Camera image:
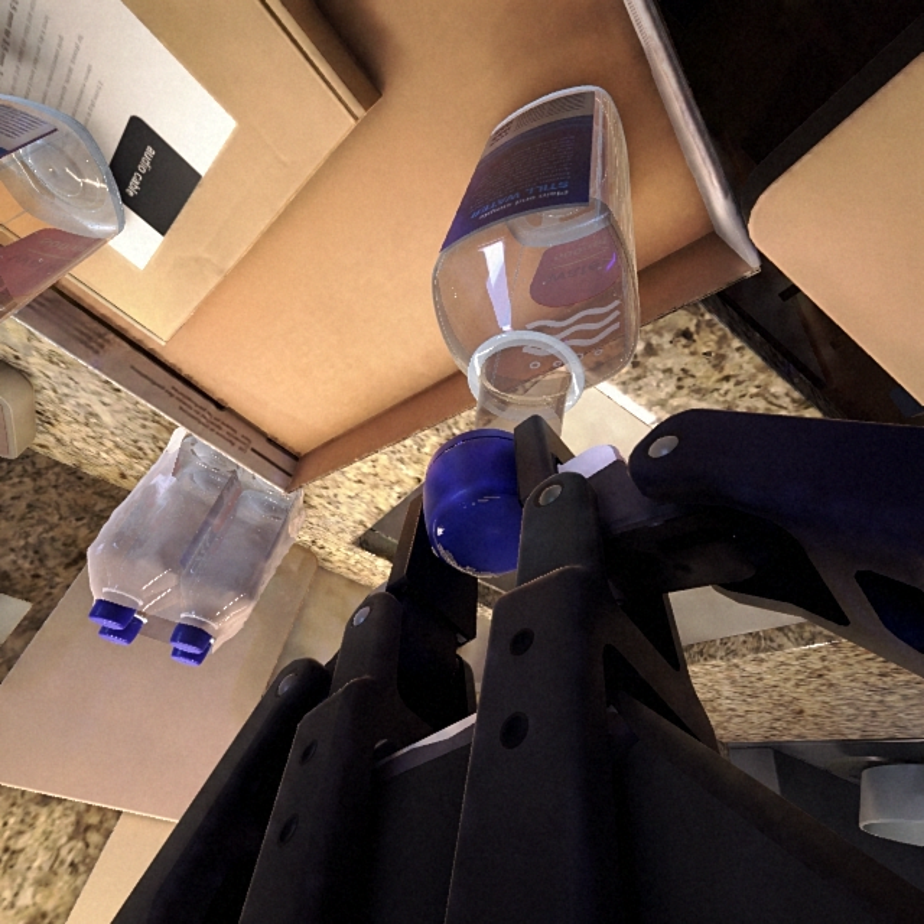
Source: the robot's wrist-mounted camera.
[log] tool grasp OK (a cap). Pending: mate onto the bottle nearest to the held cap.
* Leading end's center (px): [483, 475]
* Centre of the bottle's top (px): [516, 427]
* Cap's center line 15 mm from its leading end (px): [489, 515]
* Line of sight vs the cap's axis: 38.5 degrees
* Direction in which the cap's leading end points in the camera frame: [-0.06, -0.59, 0.80]
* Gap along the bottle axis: 14 mm
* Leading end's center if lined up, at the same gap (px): [510, 467]
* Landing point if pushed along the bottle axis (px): [491, 436]

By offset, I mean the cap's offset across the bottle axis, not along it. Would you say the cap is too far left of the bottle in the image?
Yes

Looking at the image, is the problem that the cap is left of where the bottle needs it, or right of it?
It's left of it.

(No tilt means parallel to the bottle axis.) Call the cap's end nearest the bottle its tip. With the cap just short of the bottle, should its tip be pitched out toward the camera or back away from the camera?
Out toward the camera

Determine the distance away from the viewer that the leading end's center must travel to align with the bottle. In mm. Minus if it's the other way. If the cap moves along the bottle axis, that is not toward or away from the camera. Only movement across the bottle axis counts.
-5
